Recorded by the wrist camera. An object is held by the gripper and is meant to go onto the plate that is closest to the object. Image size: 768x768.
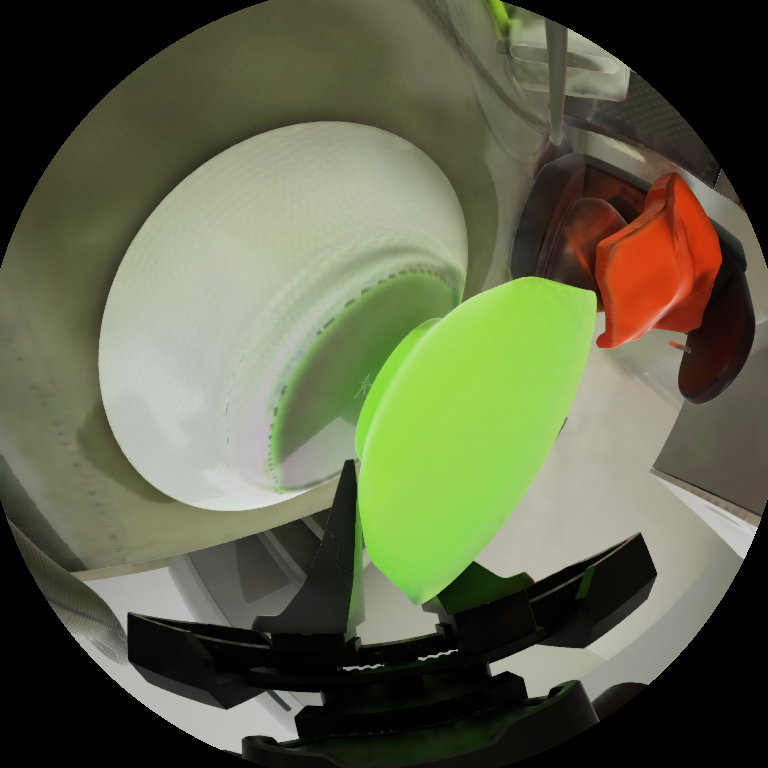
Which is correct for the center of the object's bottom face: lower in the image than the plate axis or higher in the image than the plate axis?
higher
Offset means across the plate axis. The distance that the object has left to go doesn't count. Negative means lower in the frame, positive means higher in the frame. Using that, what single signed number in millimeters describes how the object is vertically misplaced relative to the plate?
+10 mm
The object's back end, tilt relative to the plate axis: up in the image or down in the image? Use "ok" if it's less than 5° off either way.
up
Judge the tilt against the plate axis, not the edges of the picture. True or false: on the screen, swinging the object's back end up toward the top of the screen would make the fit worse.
True
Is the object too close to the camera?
No.
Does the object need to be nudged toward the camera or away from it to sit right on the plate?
Toward it
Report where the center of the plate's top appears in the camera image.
[369, 386]
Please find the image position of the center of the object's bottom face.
[410, 394]
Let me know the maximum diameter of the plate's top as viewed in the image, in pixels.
312
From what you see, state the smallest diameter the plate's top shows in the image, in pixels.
180
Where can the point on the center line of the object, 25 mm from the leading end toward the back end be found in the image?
[450, 417]
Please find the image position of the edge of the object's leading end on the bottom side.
[367, 463]
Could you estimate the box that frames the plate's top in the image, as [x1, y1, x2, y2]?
[217, 228, 460, 494]
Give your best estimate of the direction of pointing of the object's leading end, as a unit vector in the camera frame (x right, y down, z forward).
[-0.78, -0.45, 0.44]
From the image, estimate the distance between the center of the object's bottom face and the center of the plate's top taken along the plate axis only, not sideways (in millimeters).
12
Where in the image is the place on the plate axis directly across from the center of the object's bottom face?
[387, 401]
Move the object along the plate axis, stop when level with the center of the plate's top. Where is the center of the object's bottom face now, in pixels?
[393, 381]
